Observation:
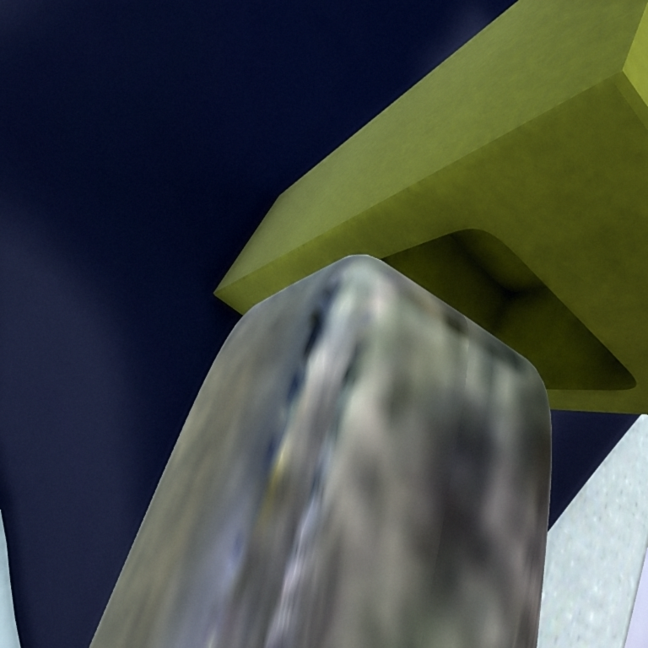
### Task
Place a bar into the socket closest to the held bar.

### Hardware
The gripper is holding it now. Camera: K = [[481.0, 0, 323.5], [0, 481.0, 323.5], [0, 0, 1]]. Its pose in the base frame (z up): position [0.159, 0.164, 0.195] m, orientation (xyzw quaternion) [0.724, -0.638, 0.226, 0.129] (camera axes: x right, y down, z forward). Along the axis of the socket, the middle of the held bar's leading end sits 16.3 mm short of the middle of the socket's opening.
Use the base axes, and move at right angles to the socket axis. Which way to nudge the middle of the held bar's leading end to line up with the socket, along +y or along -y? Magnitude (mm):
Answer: -y, 20.7 mm

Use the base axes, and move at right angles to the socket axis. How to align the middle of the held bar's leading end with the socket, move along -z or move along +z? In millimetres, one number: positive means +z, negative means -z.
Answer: -4.8

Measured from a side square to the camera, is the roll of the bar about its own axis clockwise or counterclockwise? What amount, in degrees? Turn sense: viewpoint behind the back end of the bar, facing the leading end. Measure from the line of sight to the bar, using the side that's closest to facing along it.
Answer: Clockwise, 35°

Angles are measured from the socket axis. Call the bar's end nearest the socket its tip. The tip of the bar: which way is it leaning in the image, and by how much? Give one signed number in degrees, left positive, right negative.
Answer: 10°

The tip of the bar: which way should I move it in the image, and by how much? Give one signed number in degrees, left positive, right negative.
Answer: -10°

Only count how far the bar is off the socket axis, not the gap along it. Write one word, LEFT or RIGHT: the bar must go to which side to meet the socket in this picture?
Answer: RIGHT

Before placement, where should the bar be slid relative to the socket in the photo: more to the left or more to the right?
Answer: It should be slid more to the right.

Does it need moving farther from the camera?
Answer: Yes.

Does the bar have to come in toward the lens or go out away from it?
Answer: out

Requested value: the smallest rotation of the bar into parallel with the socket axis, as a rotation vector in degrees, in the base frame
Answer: [-3, -6, -8]

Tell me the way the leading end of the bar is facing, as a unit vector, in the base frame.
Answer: [0.95, -0.30, -0.11]

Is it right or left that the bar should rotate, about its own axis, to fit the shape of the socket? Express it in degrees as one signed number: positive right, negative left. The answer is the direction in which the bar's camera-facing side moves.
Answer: 0

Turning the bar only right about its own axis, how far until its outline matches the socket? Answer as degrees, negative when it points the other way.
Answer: 0

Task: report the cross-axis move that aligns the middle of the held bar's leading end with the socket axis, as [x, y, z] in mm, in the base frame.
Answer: [-10.1, -20.7, -4.8]

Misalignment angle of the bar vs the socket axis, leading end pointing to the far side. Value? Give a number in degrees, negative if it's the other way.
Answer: 0
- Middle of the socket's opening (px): (476, 327)
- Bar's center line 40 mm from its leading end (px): (332, 546)
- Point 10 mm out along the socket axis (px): (461, 364)
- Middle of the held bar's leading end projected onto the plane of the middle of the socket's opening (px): (423, 261)
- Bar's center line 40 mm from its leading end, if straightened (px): (291, 528)
